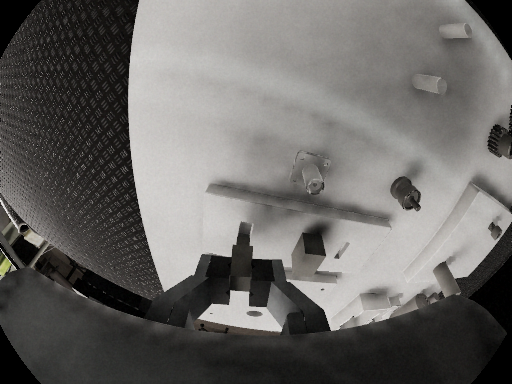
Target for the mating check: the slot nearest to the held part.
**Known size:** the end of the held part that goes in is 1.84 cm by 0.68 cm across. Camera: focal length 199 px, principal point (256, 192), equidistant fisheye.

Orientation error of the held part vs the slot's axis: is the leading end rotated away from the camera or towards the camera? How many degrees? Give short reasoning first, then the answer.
If it were straight, the held part would be seen about 51° from end-on
It's seen about 36° from end-on
Its tail end leans 51 - 36 = 15° towards the camera, so its leading end points away from the camera
Answer: Away, 15 degrees
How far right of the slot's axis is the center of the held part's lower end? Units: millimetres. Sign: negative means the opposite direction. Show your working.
Leading end at (242, 251), slot at (244, 234)
Gap along the axis ≈ 11.3 mm
Pushed straight in, it lands at (245, 236)
Its miss has a component of 0.8 px right
Scale that way ≈ 1.7 px/mm
Offset = 0.8 / 1.7 = 0.5 mm
Answer: 0.5
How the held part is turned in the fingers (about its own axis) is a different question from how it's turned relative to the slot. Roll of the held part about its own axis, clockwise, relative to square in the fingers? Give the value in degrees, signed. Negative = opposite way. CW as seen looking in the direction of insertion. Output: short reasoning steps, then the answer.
Across its leading end, its midline runs from (236, 250) to (248, 251)
Square in the fingers, that would run from (236, 250) to (248, 251)
So it's rolled about 0°
Answer: 0
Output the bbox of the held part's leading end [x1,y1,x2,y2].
[235, 236, 250, 264]
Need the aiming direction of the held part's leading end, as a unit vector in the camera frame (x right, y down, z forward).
[-0.01, -0.33, 0.94]
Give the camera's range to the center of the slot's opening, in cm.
11.7 cm
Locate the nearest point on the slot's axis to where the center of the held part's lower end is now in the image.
(242, 249)
